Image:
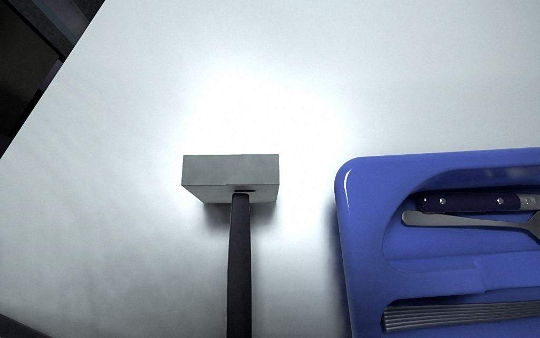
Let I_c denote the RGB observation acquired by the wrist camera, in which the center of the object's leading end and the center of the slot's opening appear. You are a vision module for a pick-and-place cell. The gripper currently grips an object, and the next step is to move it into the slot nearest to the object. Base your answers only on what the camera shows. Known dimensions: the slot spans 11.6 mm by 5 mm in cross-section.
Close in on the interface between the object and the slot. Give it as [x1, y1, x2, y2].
[210, 170, 310, 270]
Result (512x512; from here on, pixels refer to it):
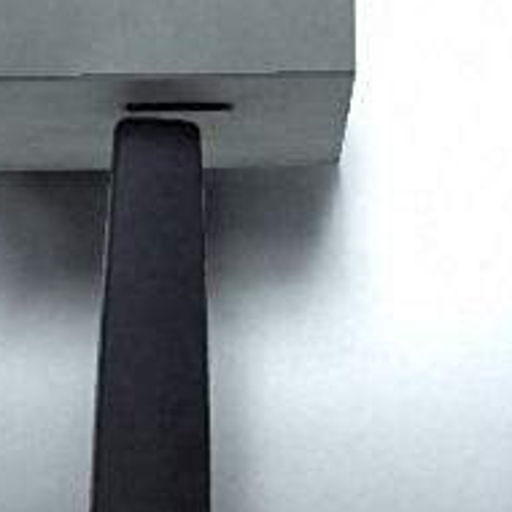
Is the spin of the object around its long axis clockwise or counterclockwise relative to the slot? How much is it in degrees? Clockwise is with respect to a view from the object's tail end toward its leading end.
Clockwise, 16°
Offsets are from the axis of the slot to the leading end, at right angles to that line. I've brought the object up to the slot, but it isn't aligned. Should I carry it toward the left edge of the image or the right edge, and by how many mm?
The right edge, 2 mm
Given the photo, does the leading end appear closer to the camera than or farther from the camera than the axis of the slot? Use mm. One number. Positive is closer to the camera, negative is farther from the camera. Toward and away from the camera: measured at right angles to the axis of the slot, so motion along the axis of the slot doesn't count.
0
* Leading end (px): (157, 118)
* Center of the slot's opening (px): (177, 106)
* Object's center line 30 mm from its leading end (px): (152, 392)
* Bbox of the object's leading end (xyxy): [114, 112, 200, 125]
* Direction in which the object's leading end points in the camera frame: [-0.02, -0.94, 0.35]
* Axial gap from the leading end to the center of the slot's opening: 1 mm
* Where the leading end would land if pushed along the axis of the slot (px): (158, 106)
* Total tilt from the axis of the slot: 4°
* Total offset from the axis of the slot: 2 mm
